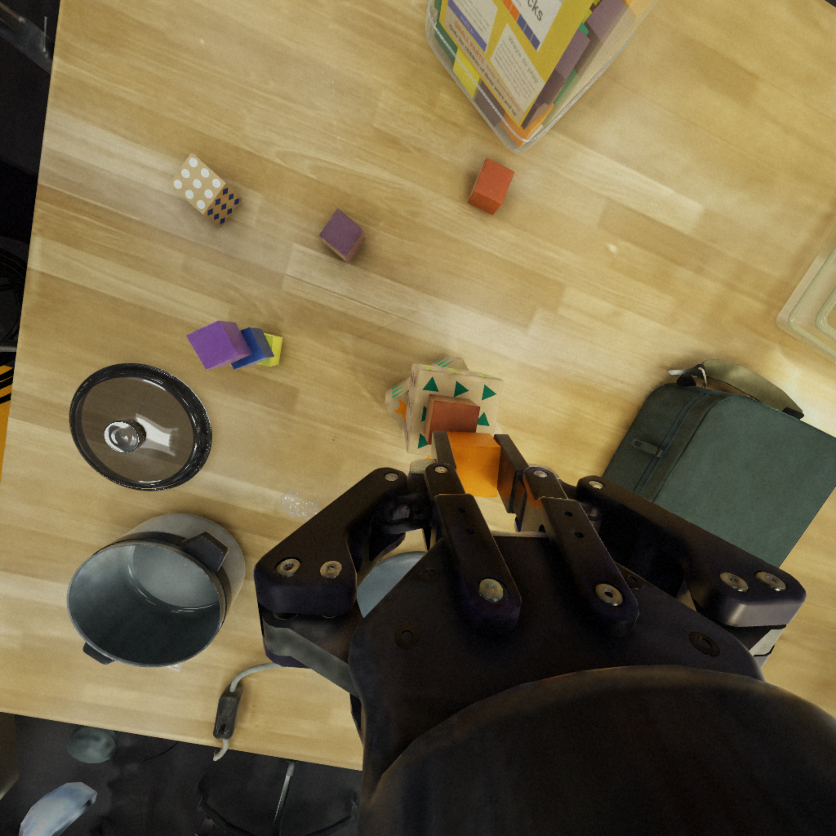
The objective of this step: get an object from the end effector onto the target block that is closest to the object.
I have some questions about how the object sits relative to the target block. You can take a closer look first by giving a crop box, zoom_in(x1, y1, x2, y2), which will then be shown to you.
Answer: zoom_in(370, 390, 520, 540)
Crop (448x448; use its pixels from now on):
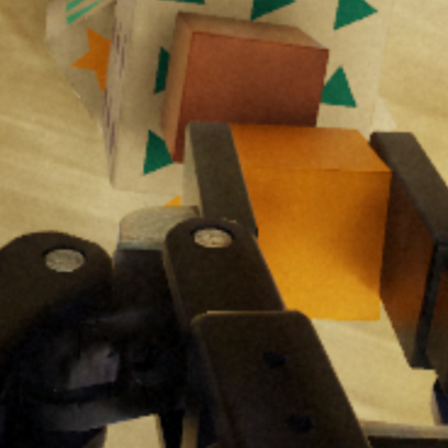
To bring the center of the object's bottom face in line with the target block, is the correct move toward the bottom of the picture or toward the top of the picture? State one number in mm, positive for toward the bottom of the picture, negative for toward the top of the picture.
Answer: -15
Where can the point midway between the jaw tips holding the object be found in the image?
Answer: (295, 177)
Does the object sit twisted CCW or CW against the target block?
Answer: It sits twisted 6° CCW.
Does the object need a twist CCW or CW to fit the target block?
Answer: It needs a 6° twist CW.
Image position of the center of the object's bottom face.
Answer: (283, 192)
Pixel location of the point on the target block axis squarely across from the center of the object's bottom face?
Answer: (254, 111)
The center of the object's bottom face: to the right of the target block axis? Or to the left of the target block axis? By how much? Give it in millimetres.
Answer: right, 6 mm
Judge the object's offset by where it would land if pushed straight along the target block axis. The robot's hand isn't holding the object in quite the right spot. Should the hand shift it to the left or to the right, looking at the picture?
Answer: It should shift it to the left.
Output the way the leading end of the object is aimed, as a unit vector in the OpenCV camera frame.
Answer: [-0.02, -0.22, 0.97]
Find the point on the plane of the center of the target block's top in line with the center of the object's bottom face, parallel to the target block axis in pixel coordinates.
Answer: (279, 186)
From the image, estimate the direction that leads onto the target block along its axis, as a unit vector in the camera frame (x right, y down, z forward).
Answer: [-0.08, -0.22, 0.97]
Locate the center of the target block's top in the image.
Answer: (250, 106)
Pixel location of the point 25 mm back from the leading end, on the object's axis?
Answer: (308, 244)
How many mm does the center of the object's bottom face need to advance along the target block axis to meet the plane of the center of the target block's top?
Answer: 3 mm
